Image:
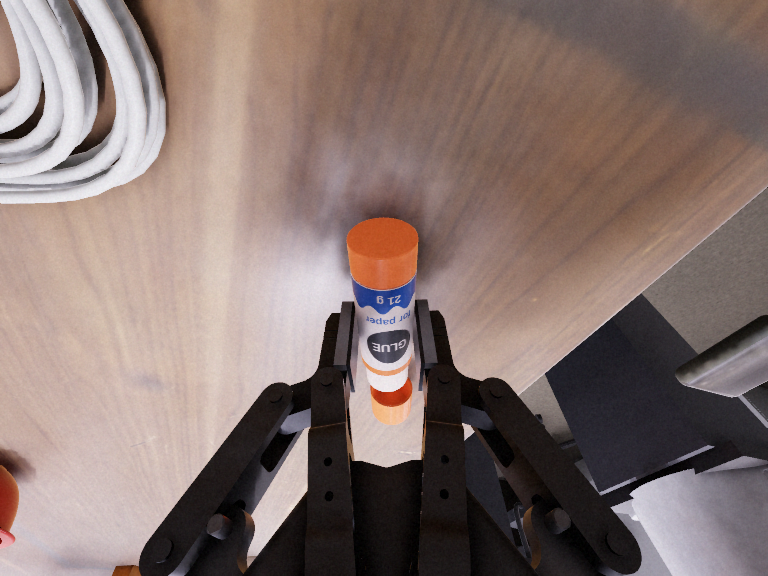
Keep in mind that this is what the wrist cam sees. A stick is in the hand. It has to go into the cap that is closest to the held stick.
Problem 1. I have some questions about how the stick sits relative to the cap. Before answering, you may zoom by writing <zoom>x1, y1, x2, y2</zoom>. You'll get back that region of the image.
<zoom>280, 250, 500, 470</zoom>
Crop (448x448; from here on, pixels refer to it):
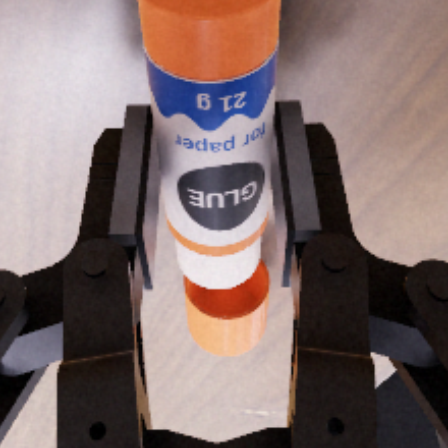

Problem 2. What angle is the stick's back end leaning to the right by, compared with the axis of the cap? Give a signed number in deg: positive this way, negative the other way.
-1

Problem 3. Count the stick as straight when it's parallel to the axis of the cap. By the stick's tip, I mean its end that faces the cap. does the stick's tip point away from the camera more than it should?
yes

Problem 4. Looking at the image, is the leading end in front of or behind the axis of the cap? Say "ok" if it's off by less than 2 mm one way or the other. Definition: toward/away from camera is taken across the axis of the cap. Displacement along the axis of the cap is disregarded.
in front

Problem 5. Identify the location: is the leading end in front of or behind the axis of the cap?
in front
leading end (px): (218, 250)
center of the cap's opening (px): (226, 279)
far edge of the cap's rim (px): (226, 246)
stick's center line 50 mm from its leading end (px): (214, 140)
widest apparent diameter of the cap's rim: 78 px
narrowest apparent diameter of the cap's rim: 68 px
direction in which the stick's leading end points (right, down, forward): [0.03, 0.72, 0.69]
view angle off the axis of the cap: 32°
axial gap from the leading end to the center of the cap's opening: 22.4 mm
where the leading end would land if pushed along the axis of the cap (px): (219, 292)
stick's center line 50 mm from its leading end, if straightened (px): (216, 131)
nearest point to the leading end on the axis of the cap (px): (226, 237)
